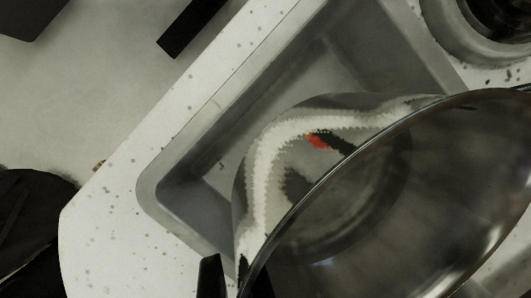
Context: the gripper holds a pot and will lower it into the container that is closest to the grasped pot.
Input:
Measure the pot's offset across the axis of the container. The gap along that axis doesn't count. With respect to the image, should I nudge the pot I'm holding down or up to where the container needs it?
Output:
up
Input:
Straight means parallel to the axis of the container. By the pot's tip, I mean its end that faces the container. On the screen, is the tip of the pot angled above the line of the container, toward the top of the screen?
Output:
Yes
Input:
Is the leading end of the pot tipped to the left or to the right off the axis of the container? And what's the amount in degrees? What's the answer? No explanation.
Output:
Left, 14°
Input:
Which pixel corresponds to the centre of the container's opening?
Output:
(313, 163)
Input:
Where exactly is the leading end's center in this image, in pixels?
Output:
(317, 181)
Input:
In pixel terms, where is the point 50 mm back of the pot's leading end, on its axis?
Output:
(380, 244)
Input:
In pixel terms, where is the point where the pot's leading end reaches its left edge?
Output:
(240, 194)
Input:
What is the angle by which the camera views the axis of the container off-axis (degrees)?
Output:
23°
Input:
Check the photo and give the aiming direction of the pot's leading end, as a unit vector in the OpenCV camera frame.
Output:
[-0.28, -0.39, 0.88]
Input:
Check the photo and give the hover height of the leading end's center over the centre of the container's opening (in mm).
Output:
26.2 mm
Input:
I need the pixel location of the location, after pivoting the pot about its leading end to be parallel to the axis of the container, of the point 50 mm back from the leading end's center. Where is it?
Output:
(360, 225)
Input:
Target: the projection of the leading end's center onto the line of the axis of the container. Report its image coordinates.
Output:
(326, 173)
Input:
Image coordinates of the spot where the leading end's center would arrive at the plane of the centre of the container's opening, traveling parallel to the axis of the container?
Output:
(306, 169)
